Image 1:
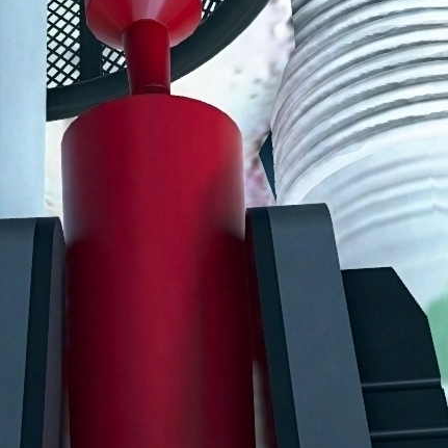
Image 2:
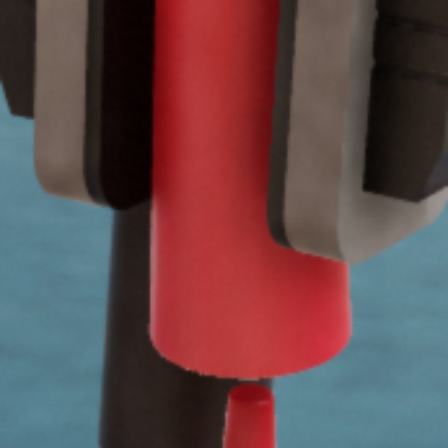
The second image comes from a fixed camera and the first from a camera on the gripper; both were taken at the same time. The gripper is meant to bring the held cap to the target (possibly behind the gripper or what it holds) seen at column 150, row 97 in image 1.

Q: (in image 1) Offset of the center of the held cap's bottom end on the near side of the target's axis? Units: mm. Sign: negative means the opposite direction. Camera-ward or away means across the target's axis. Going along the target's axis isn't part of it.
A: -0.1

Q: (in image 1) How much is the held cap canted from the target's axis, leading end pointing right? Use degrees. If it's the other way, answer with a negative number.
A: 0.0

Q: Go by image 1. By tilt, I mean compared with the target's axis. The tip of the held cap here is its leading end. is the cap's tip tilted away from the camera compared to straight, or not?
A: no
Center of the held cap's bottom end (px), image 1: (152, 144)
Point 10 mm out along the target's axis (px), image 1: (153, 181)
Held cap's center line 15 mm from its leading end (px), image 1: (157, 285)
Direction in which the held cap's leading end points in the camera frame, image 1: [-0.04, -0.85, 0.52]
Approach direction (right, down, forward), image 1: [-0.04, -0.83, 0.56]
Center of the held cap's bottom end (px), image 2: (250, 333)
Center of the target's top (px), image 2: (251, 392)
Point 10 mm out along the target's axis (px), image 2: (252, 287)
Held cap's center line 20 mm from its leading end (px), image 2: (247, 122)
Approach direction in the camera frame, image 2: [-0.01, 0.95, 0.32]
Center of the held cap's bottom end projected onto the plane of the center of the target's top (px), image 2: (250, 392)
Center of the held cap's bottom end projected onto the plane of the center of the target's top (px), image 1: (150, 98)
